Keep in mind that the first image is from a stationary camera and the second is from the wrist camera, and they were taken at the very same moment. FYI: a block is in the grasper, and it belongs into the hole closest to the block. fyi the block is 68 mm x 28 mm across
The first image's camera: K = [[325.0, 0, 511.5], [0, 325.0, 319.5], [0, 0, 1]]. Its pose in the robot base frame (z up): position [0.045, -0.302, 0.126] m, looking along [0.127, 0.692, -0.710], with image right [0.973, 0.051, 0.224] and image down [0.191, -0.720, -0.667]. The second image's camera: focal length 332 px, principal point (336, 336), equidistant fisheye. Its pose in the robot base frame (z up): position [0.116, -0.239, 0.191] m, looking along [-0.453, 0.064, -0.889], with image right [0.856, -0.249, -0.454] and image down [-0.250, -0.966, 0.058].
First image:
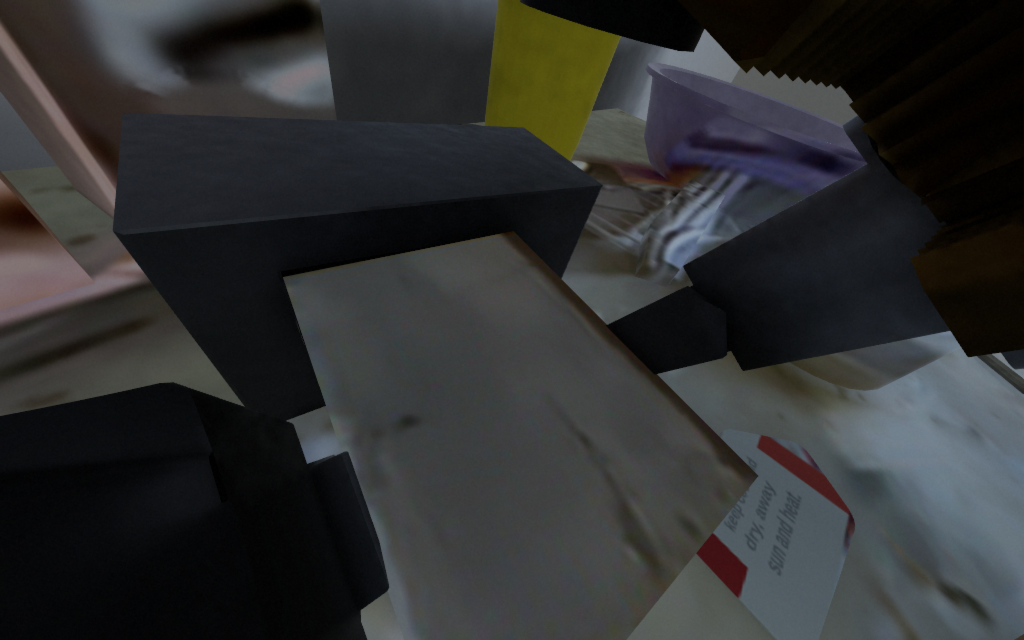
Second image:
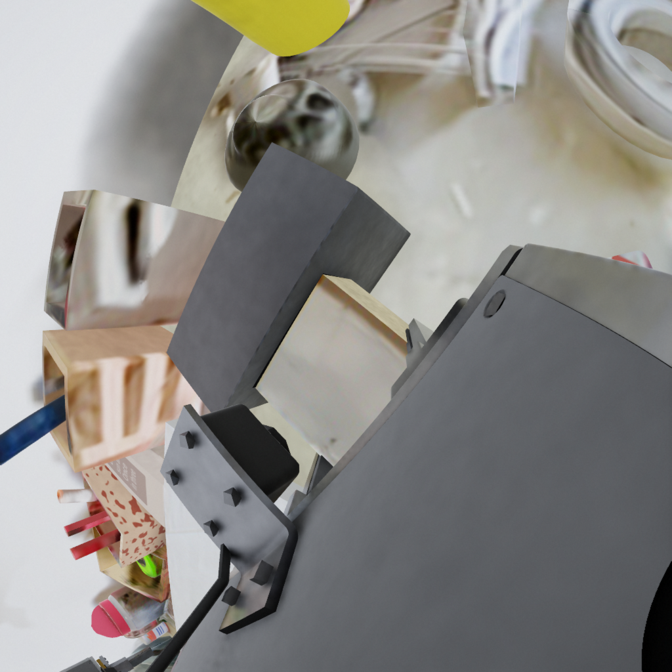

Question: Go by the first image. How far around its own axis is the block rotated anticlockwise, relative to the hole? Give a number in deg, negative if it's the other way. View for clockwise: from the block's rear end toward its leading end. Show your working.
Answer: Across its leading end, its midline runs from (298, 316) to (506, 263)
Matched to the hole, that would run from (298, 314) to (505, 265)
So it's rolled about 2° anticlockwise
So: 2
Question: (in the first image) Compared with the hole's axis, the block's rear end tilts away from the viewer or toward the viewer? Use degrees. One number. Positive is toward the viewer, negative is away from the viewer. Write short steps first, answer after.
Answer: Leading end at (419, 285)
50 mm back along its center line: (502, 413)
If it were straight, that would be at (500, 414)
The difference has a component of 0.5 px toward the viewer
At about 1.18 px/mm, that's 0.5 / 1.18 = 0.4 mm
Its rear end leans asin(0.4 / 50) = 0° that way
So: 0
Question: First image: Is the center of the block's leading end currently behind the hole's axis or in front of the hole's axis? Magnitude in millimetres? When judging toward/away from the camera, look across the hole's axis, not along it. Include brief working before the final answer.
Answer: The first image: leading end at (419, 285), hole at (416, 285)
The second image: leading end at (302, 334), hole at (300, 333)
Let g be the gap along the axis, d the offset away from the first image's camera, and s the offset to the right in the first image
s ≈ 0.8 mm
In the first image it looks 0.6 mm out along the axis: 0.73 g + 0.68 d = 0.6
In the second image it looks -0.4 mm across the axis (down is positive): -0.74 d - 0.67 s = -0.4
Solving: g = 1.0 mm, d = -0.2 mm
So: 0.2 mm in front
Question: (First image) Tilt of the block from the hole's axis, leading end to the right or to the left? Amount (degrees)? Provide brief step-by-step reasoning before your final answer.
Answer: Leading end at (419, 285)
50 mm back along its center line: (502, 413)
If it were straight, that would be at (500, 414)
The difference has a component of 2.1 px to the right
At about 4.1 px/mm, that's 2.1 / 4.1 = 0.5 mm
Its rear end leans asin(0.5 / 50) = 1° that way, so its leading end points to the left
So: 1 degree left
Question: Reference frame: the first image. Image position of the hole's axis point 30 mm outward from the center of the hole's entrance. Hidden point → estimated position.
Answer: (459, 354)
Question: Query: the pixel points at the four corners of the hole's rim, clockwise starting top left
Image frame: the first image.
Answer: (277, 271), (512, 232), (496, 292), (304, 346)
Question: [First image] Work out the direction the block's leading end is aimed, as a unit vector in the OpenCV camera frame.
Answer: [-0.55, -0.68, 0.48]
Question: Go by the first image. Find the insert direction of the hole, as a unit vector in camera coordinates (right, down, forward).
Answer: [-0.54, -0.69, 0.48]
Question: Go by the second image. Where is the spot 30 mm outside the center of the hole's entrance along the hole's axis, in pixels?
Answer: (343, 373)
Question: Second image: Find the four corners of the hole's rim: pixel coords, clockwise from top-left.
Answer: (323, 273), (350, 279), (285, 378), (252, 388)
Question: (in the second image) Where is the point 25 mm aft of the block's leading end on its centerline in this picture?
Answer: (337, 366)
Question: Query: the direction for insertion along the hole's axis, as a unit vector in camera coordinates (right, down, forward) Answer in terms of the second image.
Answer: [-0.71, -0.63, 0.32]
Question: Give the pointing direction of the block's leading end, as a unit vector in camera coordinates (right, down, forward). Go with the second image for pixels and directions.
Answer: [-0.71, -0.62, 0.33]
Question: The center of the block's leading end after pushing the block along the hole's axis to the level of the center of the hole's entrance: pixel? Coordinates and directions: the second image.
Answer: (301, 332)
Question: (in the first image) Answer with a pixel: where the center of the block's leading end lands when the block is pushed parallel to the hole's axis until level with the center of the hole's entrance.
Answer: (418, 283)
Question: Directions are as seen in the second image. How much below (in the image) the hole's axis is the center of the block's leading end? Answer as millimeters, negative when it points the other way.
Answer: -0.4
